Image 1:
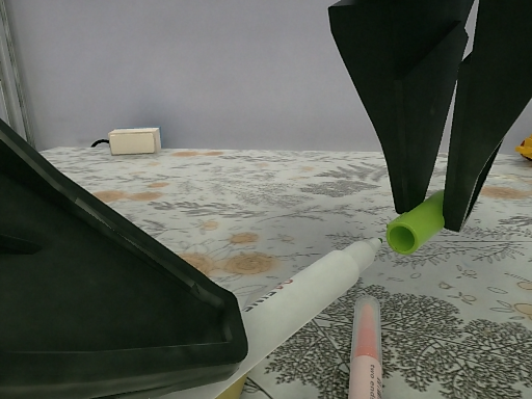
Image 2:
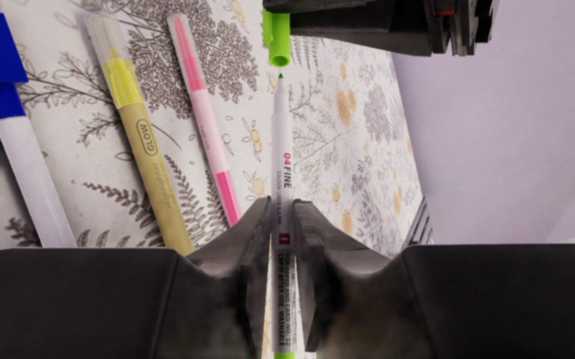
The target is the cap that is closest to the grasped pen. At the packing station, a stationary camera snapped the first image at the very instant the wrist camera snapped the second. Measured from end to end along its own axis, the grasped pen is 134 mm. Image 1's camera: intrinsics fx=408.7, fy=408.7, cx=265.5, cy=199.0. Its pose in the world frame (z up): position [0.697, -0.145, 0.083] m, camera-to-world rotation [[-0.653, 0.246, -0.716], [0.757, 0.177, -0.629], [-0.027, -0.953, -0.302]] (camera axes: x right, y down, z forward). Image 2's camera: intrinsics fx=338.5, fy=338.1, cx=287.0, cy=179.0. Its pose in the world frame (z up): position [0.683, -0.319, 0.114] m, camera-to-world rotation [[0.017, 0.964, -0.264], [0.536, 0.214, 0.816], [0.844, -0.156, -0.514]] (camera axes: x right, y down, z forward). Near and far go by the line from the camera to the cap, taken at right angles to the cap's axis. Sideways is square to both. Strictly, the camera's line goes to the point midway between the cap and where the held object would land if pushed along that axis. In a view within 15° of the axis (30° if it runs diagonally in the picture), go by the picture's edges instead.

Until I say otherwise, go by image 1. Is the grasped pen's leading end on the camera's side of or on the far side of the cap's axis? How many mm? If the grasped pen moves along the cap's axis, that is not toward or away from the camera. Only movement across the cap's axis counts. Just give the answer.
0.0 mm
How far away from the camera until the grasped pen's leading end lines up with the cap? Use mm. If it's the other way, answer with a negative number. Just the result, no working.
0.0
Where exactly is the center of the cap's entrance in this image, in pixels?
[401, 238]
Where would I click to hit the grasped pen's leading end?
[381, 239]
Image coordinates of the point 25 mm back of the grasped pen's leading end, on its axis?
[339, 270]
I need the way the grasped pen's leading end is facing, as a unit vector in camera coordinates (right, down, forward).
[0.65, -0.25, 0.72]
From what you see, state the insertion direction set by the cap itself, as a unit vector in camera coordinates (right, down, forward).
[0.65, -0.25, 0.72]
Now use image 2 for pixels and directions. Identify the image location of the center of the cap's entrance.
[279, 61]
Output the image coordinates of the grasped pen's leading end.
[280, 73]
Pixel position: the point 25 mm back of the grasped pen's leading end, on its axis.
[281, 119]
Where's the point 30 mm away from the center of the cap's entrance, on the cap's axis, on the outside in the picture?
[280, 114]
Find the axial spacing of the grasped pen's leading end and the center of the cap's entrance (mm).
9.4
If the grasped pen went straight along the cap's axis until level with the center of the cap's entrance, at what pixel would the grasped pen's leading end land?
[280, 57]
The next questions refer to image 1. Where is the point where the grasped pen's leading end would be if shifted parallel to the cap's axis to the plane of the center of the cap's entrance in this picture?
[394, 230]
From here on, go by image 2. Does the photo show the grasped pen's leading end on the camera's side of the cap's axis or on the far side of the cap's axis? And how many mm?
3.4 mm to the camera's side
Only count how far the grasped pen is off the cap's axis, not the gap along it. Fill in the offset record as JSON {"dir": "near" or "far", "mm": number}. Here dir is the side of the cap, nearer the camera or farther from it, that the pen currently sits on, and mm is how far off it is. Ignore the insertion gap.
{"dir": "near", "mm": 3.4}
